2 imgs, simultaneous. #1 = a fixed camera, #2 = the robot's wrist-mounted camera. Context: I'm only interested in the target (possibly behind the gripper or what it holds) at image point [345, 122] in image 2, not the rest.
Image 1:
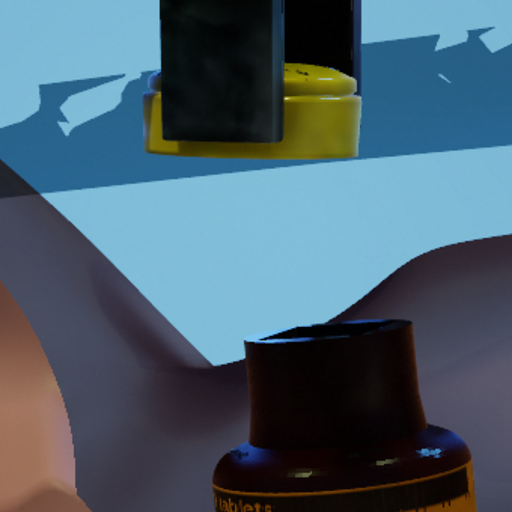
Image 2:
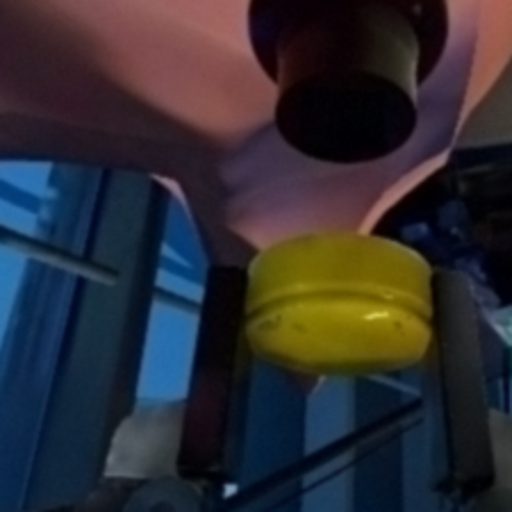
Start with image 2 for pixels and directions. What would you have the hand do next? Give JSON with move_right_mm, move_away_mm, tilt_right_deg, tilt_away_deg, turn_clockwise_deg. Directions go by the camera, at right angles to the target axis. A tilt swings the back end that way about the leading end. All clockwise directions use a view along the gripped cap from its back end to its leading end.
{"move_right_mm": 0.3, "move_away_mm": -11.8, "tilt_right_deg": 0, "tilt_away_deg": 7, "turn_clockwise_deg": 0}
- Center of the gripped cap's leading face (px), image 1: (251,153)
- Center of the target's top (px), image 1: (328,330)
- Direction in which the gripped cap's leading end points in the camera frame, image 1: [-0.02, 0.99, 0.11]
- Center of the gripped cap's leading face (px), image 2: (340,283)
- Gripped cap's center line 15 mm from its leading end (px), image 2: (338,348)
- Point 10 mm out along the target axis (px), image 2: (344,159)
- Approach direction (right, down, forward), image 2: [0.02, -0.92, 0.40]
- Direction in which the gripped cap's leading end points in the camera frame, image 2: [0.03, -0.86, 0.51]
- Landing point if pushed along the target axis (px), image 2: (343,154)
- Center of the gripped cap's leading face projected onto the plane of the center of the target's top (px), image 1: (269,334)
